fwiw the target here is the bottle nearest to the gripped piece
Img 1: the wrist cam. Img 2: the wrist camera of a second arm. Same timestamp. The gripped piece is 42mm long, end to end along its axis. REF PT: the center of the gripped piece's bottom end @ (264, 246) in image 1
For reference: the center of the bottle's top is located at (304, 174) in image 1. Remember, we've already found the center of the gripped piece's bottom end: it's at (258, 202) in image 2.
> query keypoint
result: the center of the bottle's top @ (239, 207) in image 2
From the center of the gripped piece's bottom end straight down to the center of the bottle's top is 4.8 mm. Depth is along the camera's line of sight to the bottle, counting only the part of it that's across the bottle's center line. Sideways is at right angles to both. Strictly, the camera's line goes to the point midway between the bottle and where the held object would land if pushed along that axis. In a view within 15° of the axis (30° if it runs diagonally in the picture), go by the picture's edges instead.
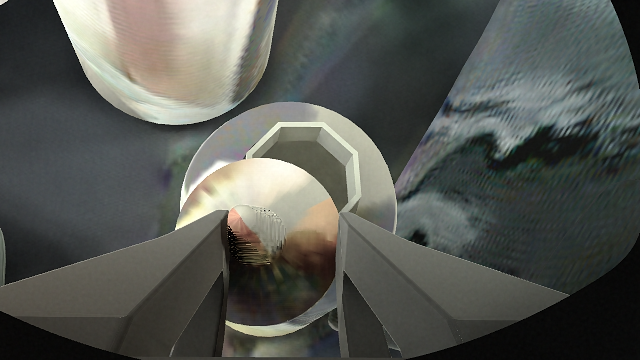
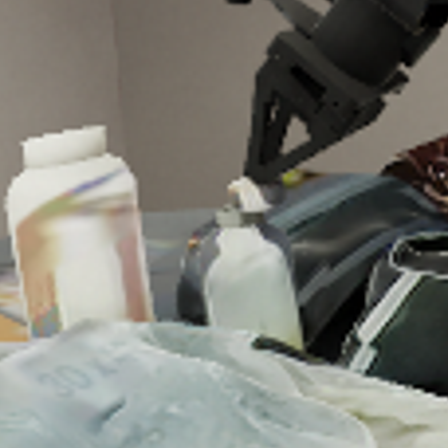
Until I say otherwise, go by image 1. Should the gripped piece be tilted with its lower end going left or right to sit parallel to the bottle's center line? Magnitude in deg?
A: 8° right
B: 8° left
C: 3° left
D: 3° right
B
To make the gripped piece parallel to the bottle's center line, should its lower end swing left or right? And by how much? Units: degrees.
8° left
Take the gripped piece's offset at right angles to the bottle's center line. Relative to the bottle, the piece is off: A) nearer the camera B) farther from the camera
A
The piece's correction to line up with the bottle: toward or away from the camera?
Away
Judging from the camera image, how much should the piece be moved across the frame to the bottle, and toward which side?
2 mm toward the right
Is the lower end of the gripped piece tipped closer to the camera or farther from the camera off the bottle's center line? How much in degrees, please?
7° farther
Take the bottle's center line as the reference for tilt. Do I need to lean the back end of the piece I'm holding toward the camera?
No.
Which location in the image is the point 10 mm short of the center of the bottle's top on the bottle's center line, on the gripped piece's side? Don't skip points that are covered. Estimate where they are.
(309, 162)
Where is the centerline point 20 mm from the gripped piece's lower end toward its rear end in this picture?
(254, 234)
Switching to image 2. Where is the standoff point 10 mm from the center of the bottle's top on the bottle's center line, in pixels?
(238, 193)
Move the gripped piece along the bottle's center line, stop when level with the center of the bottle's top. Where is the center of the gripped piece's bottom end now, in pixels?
(259, 209)
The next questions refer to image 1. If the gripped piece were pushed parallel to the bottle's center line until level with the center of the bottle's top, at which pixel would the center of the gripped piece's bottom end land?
(262, 250)
